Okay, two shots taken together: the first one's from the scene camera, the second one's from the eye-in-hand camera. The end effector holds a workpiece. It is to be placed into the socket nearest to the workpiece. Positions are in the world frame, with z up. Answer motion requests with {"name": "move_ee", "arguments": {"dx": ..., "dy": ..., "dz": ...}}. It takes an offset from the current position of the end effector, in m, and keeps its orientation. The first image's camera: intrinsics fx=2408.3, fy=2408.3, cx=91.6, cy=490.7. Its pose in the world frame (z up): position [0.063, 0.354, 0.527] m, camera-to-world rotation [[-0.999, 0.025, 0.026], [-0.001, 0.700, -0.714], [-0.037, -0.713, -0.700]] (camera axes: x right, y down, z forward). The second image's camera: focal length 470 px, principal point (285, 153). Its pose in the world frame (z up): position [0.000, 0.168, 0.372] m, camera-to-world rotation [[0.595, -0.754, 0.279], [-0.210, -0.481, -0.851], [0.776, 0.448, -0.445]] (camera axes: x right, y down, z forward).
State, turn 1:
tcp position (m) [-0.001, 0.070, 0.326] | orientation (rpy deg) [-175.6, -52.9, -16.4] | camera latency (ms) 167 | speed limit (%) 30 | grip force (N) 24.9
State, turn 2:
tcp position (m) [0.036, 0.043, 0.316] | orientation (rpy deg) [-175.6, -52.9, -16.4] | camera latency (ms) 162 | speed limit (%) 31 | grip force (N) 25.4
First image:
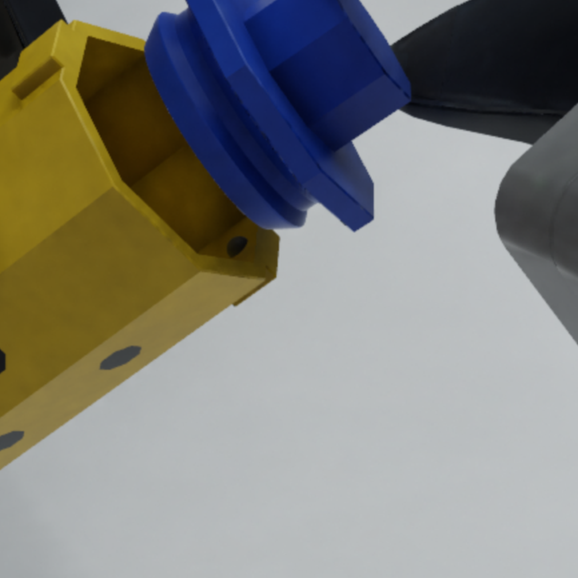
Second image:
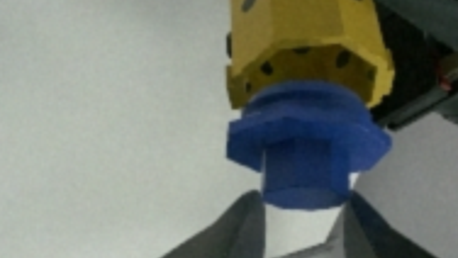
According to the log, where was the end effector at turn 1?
[-0.001, 0.070, 0.326]
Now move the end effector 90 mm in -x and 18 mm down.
{"name": "move_ee", "arguments": {"dx": -0.090, "dy": 0.000, "dz": -0.018}}
